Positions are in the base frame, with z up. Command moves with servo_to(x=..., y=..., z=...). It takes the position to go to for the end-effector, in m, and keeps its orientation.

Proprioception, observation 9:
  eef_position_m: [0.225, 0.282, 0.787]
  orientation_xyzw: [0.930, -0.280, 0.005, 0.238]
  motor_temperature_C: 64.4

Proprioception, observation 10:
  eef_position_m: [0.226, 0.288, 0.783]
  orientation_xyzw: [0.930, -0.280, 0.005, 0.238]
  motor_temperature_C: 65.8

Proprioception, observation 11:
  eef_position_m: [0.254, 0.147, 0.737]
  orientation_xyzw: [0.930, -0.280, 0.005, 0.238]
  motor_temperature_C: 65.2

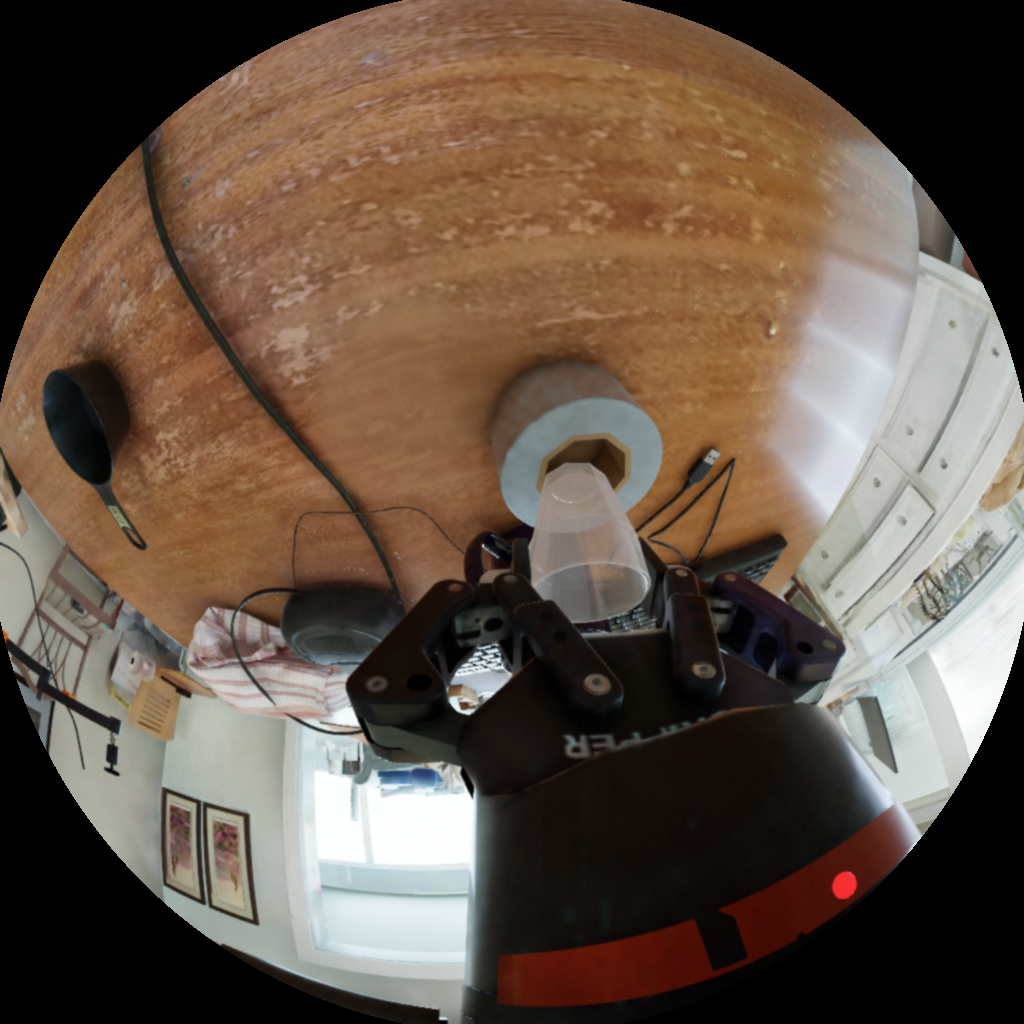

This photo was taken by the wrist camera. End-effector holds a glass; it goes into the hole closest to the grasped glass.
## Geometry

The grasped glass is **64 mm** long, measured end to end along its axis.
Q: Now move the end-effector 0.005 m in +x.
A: servo_to(x=0.259, y=0.147, z=0.737)
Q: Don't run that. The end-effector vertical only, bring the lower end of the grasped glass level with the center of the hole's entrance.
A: servo_to(x=0.254, y=0.147, z=0.728)
